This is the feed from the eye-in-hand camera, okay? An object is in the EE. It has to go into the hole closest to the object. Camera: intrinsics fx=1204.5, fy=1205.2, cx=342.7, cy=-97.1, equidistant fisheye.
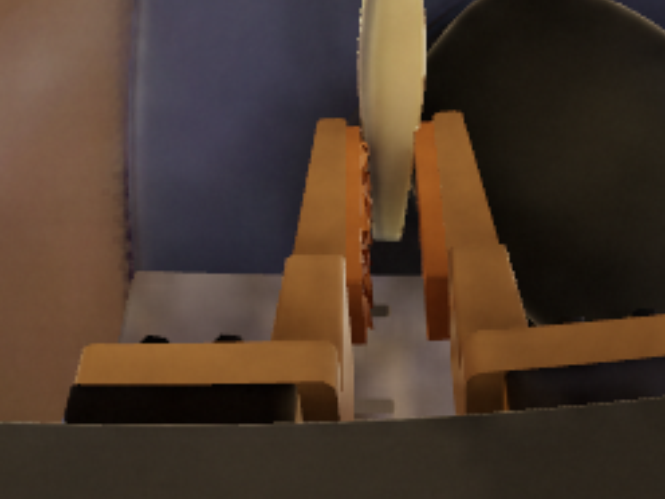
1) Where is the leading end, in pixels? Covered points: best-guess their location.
(387, 237)

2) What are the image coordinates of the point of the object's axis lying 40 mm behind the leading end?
(392, 25)

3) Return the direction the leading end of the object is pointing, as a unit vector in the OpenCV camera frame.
[0.00, 0.89, 0.45]

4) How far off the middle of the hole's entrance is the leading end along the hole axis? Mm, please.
13.8 mm

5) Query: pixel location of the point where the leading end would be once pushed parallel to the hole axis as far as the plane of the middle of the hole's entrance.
(385, 303)

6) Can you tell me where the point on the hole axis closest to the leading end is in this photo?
(365, 244)

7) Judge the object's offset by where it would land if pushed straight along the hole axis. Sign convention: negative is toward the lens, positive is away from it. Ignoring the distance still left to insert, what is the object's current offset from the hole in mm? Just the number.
2.1

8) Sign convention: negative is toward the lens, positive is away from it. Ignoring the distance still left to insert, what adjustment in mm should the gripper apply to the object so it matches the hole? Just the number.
-2.1

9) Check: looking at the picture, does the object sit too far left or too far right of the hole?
Too far right

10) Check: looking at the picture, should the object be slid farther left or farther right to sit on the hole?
Farther left

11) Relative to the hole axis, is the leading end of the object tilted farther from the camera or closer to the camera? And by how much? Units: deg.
farther, 6°

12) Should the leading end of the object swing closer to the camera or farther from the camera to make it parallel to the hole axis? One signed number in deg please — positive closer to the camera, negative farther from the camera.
6

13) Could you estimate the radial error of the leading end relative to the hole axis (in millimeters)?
4.0 mm
